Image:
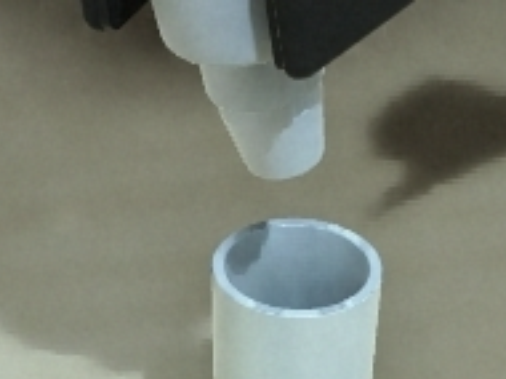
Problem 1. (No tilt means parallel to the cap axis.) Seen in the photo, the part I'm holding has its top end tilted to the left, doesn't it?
Yes
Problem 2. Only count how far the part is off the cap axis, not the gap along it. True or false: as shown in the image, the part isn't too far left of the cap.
False
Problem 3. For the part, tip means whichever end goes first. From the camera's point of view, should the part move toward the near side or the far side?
Toward the far side.
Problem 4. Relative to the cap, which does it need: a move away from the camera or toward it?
away
